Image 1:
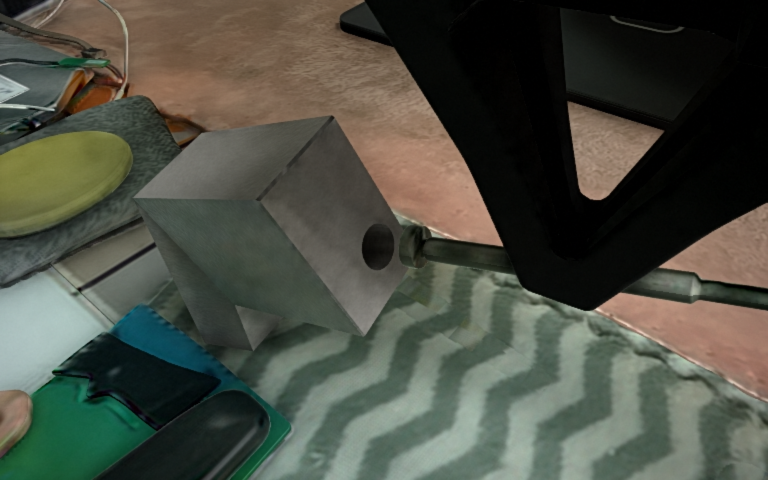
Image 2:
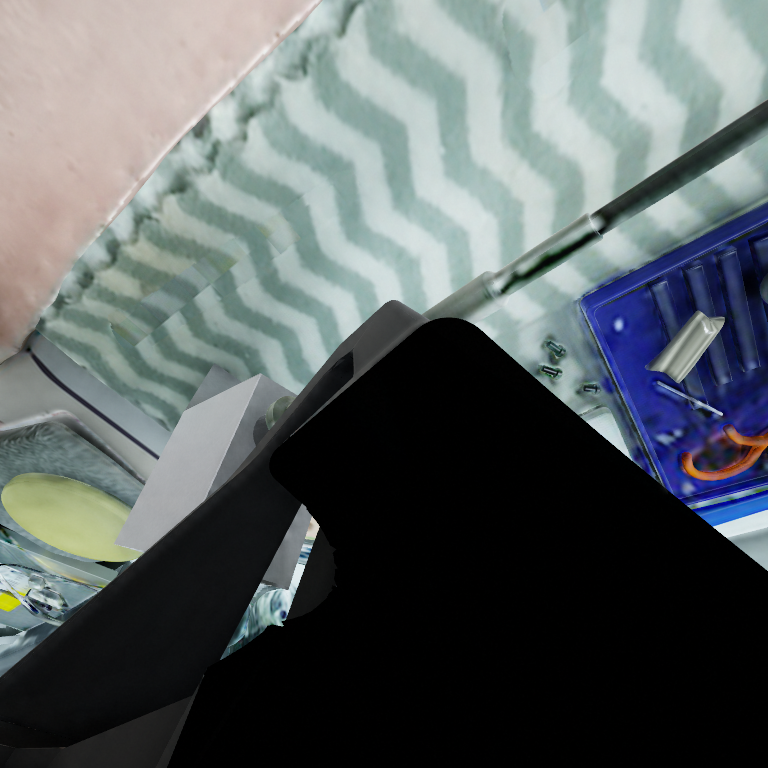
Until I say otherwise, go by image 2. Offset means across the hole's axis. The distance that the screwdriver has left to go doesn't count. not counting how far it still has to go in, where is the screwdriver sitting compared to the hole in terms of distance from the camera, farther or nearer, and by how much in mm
nearer, 1 mm

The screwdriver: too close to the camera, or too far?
Too close

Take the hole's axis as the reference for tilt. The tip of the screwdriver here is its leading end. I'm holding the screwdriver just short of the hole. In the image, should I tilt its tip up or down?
Up

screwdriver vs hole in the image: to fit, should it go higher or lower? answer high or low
low

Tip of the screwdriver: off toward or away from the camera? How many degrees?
Toward, 3°

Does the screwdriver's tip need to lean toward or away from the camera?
It needs to lean away from the camera.

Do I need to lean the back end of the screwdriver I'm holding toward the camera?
Yes.
